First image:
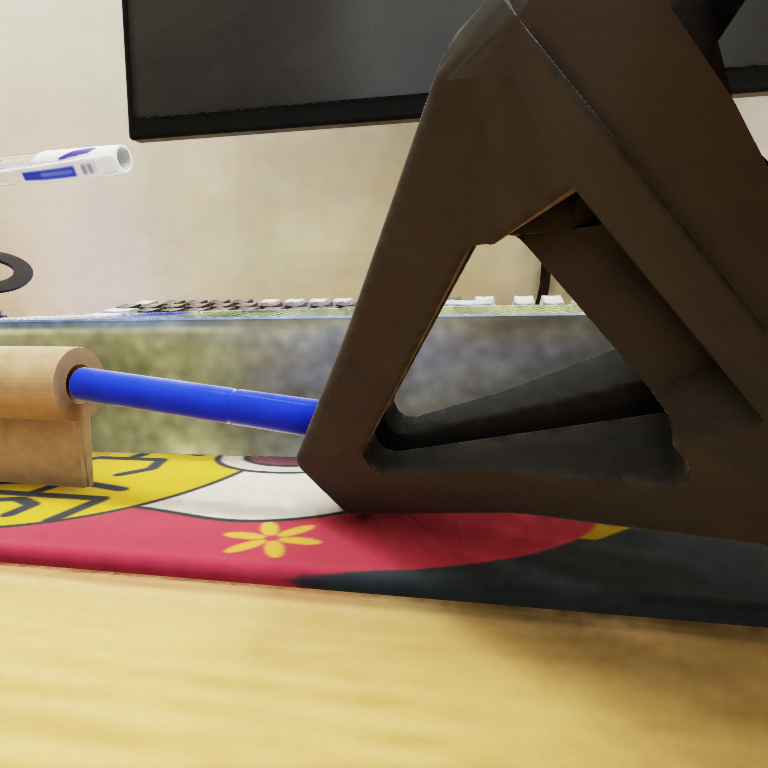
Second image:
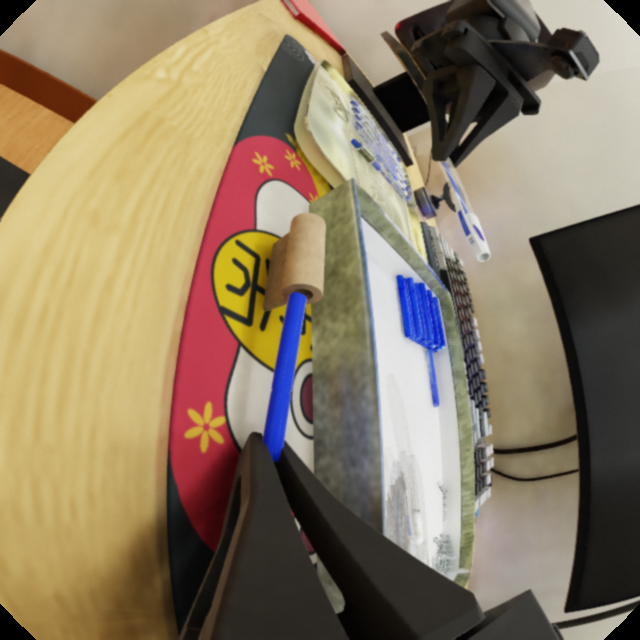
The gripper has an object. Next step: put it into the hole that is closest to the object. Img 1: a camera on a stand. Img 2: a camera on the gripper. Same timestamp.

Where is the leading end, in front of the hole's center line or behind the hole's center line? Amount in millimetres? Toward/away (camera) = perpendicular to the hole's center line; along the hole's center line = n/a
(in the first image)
in front, 2.8 mm
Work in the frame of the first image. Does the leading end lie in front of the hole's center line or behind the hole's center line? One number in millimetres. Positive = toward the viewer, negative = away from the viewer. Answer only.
2.8
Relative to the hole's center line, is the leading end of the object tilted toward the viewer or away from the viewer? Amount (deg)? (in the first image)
0 deg
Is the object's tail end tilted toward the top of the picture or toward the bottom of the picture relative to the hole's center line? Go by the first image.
down
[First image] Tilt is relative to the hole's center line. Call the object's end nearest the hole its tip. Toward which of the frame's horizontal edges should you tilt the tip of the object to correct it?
Toward the bottom edge
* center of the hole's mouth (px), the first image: (80, 384)
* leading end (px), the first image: (80, 383)
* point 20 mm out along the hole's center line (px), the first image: (167, 386)
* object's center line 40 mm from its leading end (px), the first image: (264, 410)
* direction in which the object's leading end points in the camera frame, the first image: [-0.95, -0.12, 0.28]
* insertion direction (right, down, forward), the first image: [-0.96, -0.02, 0.27]
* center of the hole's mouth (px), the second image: (302, 294)
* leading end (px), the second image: (297, 296)
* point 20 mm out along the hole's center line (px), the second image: (298, 346)
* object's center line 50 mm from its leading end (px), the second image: (273, 442)
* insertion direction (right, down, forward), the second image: [0.04, -0.90, 0.44]
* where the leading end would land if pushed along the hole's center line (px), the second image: (298, 291)
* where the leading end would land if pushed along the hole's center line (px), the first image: (70, 383)
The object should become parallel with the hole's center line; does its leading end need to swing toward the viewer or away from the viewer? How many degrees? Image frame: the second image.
away, 3 deg
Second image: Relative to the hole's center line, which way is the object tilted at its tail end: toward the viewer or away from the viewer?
away
